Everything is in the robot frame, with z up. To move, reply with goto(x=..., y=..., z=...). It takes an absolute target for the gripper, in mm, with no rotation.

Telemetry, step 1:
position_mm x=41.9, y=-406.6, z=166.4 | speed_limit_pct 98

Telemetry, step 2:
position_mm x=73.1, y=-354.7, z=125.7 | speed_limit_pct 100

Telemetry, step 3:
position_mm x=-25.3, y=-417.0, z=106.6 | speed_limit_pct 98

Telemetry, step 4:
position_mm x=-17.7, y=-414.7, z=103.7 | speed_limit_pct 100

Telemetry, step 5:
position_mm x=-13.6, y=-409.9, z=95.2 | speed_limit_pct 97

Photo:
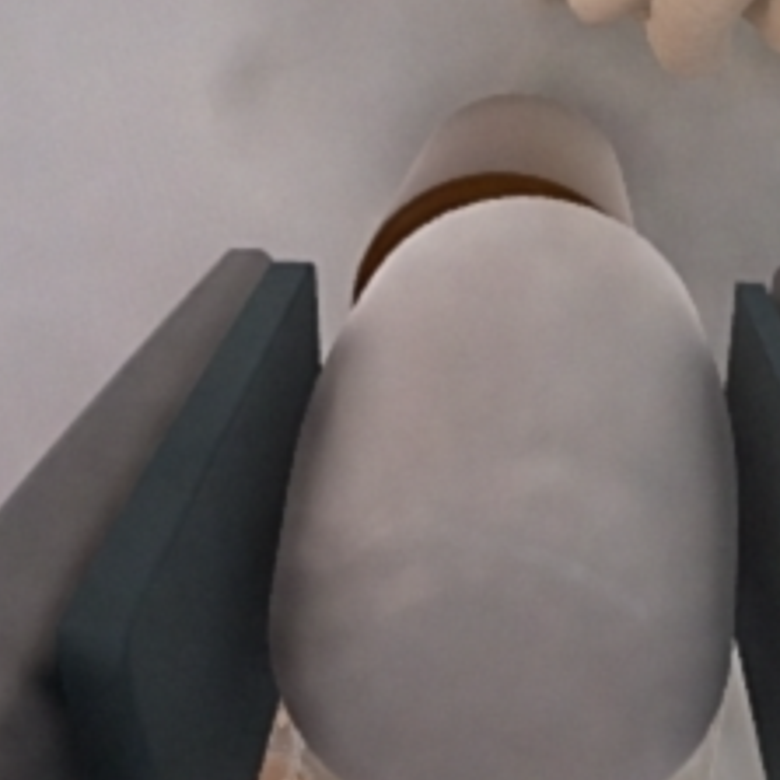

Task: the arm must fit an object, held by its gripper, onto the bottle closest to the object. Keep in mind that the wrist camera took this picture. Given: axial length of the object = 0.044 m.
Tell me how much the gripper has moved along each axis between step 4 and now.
x=4.1, y=4.8, z=-8.5
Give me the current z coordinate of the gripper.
95.2
